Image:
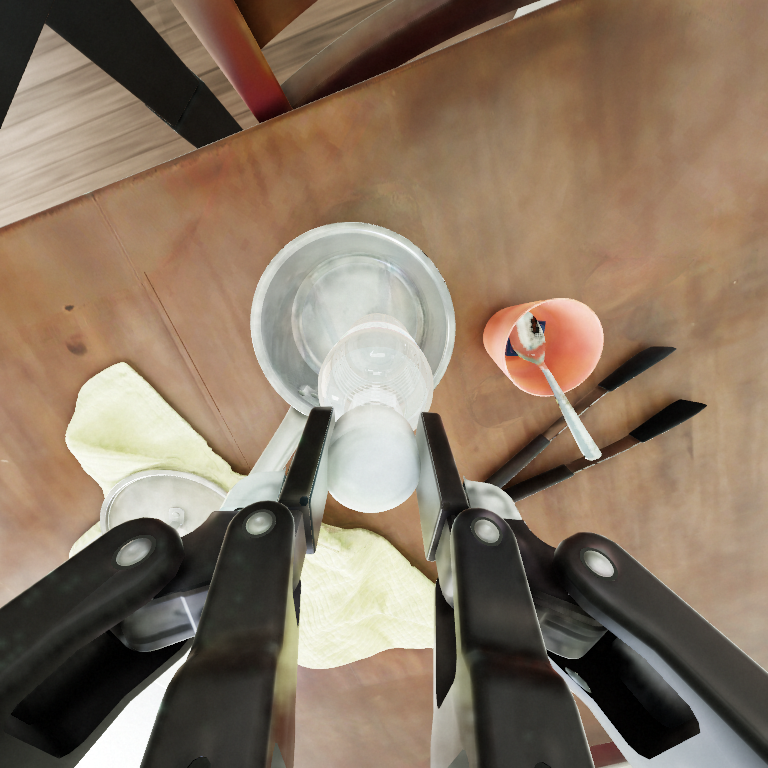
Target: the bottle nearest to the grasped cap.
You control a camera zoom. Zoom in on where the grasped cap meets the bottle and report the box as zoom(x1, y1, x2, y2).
zoom(280, 350, 460, 530)
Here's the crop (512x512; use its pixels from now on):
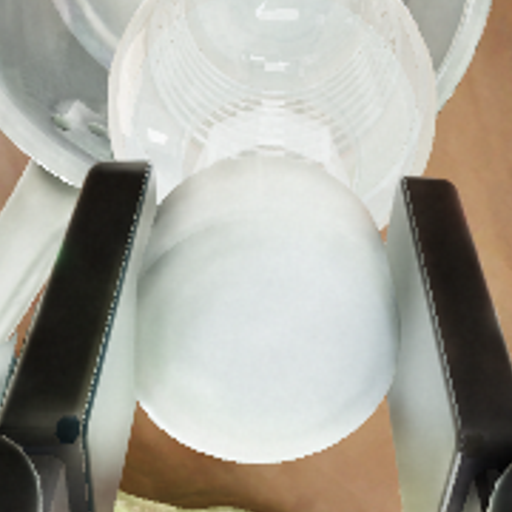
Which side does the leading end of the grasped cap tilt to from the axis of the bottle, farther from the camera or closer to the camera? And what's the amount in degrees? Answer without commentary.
1° farther
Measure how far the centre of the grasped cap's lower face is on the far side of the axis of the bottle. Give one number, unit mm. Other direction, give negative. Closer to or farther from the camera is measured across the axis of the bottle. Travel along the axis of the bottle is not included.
-2
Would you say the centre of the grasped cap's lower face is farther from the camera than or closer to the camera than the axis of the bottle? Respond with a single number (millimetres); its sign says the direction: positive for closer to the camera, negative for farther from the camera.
2
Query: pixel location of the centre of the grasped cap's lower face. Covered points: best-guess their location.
[261, 271]
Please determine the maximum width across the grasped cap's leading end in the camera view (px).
249
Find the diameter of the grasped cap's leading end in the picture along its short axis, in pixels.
224
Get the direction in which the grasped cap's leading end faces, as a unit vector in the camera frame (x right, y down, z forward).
[-0.03, -0.27, 0.96]
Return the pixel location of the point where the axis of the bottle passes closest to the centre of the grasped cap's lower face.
[264, 282]
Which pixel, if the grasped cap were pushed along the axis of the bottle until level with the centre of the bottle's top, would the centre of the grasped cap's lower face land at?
[265, 203]
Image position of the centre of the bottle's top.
[268, 213]
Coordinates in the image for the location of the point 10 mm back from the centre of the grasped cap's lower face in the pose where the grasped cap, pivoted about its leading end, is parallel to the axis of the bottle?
[259, 315]
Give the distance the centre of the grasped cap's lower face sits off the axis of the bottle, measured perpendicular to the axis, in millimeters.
2
